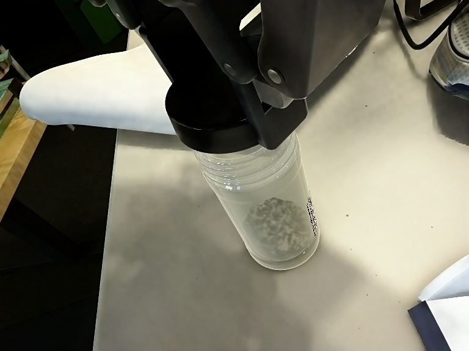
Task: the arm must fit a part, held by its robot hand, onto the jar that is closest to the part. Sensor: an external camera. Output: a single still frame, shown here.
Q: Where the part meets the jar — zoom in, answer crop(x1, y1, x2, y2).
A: crop(130, 40, 320, 230)
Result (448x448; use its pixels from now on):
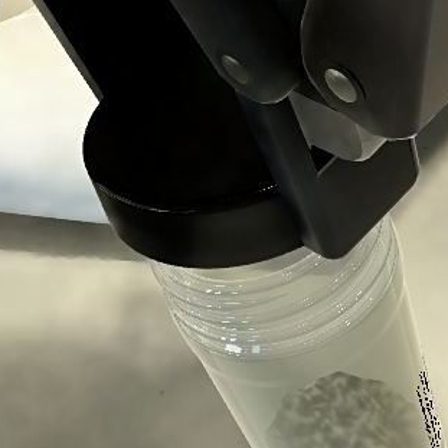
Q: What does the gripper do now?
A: Tilt the part's rear end 5.3 deg left, pivoting on its leading end. Then push it straight on.
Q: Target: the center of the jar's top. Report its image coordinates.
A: [254, 202]
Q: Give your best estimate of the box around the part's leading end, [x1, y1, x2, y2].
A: [105, 85, 380, 269]
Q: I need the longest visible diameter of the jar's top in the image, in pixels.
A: 232 px
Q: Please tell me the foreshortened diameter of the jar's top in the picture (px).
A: 149 px
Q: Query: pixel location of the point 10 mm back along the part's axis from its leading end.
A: [226, 121]
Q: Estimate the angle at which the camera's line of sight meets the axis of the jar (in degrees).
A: 50.4 deg
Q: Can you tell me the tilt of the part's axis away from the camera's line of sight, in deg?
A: 52.7 deg
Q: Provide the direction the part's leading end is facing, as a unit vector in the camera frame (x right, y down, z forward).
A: [0.21, 0.64, 0.74]
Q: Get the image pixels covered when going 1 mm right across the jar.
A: 5.4
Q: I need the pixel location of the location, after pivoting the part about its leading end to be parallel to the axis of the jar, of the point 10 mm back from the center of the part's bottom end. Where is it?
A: [221, 123]
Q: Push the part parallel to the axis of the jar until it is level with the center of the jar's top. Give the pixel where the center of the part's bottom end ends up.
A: [253, 202]
